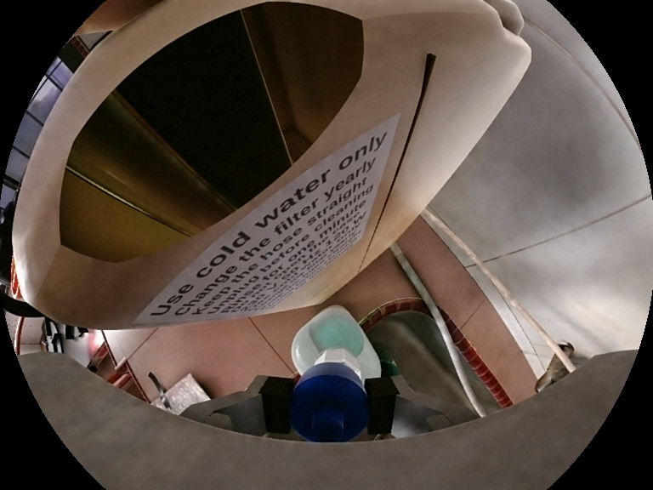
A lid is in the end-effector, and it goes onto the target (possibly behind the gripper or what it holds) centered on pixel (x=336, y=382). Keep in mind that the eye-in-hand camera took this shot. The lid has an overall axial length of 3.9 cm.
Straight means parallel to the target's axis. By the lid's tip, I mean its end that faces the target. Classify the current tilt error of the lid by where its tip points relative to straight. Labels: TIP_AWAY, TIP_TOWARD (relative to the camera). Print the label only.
TIP_AWAY
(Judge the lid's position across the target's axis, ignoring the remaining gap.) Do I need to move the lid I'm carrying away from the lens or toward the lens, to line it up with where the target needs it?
I need to move it toward the lens.
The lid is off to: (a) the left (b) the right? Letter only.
a
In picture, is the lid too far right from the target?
No
